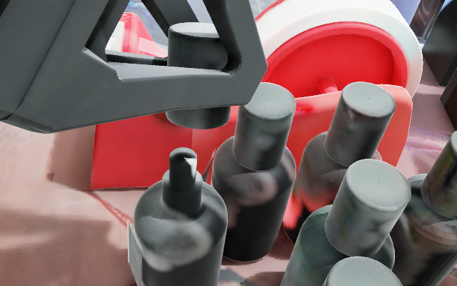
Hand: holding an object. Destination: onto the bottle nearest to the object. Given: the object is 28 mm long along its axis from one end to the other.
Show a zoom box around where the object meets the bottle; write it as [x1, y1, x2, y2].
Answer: [140, 0, 320, 180]
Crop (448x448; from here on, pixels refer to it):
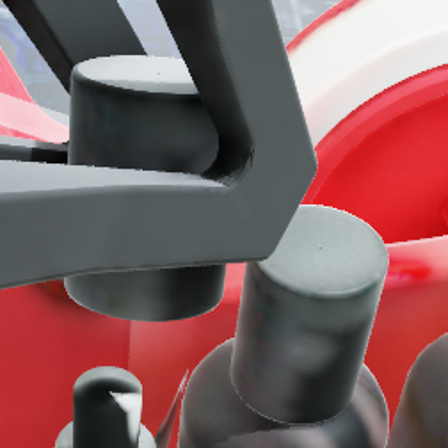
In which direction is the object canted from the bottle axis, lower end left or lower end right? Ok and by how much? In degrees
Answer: 0°
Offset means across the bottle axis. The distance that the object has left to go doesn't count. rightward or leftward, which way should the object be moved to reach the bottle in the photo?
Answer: leftward
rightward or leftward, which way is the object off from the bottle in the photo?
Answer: rightward
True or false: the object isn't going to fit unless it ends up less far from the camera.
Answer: True
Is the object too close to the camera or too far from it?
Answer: Too far
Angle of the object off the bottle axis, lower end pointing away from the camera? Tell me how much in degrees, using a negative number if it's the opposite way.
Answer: -19
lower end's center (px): (144, 290)
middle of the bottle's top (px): (107, 391)
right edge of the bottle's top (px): (142, 392)
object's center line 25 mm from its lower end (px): (156, 100)
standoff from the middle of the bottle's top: 10 mm
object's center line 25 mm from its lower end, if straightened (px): (154, 129)
